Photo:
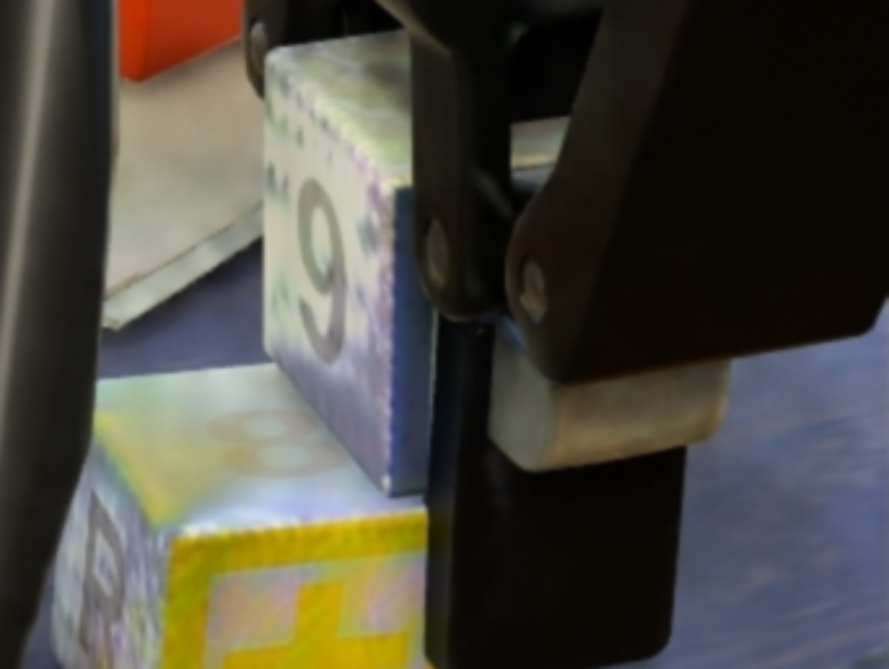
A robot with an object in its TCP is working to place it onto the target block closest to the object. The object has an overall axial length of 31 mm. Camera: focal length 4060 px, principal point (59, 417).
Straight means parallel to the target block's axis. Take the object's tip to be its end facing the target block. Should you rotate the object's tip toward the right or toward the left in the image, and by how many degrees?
Toward the left, 3.6°

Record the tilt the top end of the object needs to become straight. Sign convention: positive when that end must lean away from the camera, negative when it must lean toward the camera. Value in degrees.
1.9°

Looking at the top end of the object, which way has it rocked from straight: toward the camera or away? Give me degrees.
Toward the camera, 1.9°

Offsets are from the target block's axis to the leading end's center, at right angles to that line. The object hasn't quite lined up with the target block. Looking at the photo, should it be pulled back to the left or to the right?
It should be pulled back to the left.

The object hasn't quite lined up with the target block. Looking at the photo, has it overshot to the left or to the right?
It has overshot to the right.

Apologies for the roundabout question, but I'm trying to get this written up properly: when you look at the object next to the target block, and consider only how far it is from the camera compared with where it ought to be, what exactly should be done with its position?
Move it closer to the camera

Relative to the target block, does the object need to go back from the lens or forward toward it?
Forward toward the lens, 8 mm.

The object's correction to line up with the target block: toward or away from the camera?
Toward
